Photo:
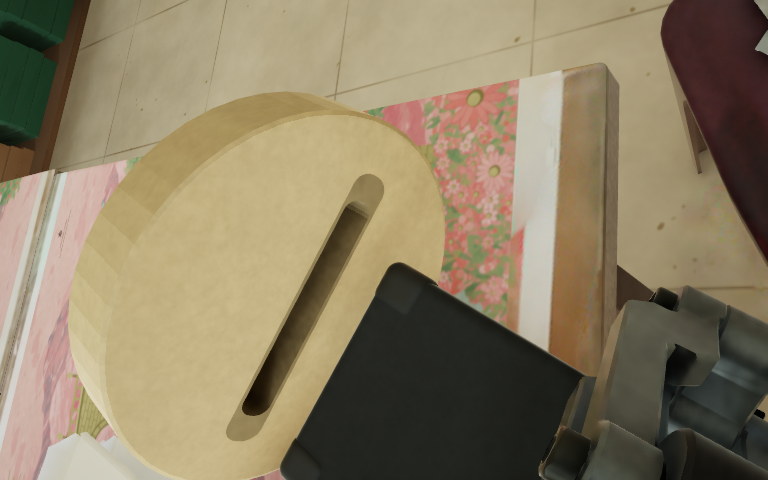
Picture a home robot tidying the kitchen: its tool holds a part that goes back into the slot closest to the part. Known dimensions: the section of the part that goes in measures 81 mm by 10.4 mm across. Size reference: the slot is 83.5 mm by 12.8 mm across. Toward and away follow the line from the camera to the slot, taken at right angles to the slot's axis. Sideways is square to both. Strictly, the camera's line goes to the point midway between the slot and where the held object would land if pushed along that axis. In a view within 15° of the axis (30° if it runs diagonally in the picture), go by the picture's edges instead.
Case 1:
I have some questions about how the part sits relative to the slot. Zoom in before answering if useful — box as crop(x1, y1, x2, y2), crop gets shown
crop(80, 10, 550, 480)
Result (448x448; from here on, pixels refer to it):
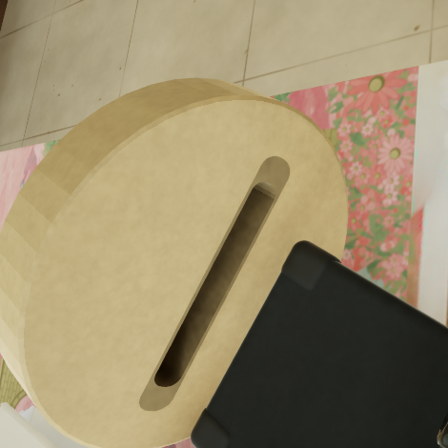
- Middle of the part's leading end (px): (246, 338)
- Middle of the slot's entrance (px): (215, 286)
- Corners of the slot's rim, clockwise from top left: (258, 177), (279, 189), (175, 387), (149, 385)
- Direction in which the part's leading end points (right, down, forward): [-0.67, -0.38, 0.64]
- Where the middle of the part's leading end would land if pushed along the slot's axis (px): (213, 311)
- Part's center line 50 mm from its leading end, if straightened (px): (351, 423)
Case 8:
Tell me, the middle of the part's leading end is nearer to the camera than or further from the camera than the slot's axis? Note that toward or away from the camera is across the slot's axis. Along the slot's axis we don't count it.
Further
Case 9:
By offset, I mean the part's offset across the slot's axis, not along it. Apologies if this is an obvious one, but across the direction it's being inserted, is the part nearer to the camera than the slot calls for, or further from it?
further
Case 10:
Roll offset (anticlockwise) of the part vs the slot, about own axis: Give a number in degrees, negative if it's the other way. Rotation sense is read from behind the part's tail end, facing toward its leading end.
-1
